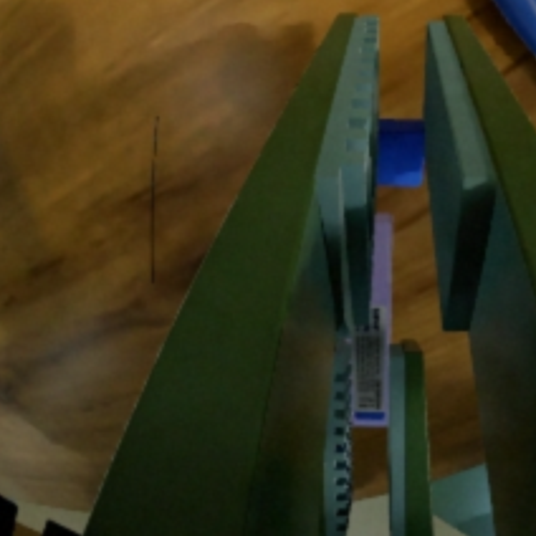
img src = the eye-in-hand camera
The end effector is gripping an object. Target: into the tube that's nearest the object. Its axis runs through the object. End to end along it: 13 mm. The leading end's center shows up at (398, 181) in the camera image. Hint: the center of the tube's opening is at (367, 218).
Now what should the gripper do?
Swing the object's tail end 14.6° farther from the camera, pivoting on its leading end. Roll it 3.1° counterclockwise, as seen from its tail end. Shift the object 6.1 mm left and 4.3 mm farther from the camera. Then slide it straight in.

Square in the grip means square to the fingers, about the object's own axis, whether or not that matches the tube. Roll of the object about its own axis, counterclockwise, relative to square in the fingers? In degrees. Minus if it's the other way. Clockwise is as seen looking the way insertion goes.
-2.2

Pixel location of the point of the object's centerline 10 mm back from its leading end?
(398, 137)

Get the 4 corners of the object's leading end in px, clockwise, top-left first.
(374, 174), (422, 176), (422, 187), (373, 185)

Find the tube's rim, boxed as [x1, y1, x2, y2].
[343, 213, 390, 222]

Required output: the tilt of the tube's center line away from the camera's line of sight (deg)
62.6°

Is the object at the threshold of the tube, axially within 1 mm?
no

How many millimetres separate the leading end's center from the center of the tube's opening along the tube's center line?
10.4 mm

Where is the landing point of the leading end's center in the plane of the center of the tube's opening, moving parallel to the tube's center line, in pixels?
(397, 228)
